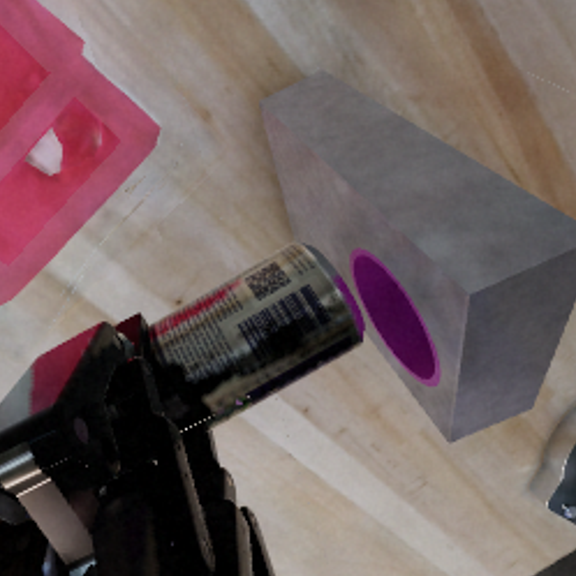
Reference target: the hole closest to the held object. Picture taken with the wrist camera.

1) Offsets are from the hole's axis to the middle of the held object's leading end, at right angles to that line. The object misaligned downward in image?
No
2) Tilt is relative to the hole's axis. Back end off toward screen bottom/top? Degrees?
Toward screen bottom, 5°
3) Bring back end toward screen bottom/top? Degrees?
Toward screen top, 5°
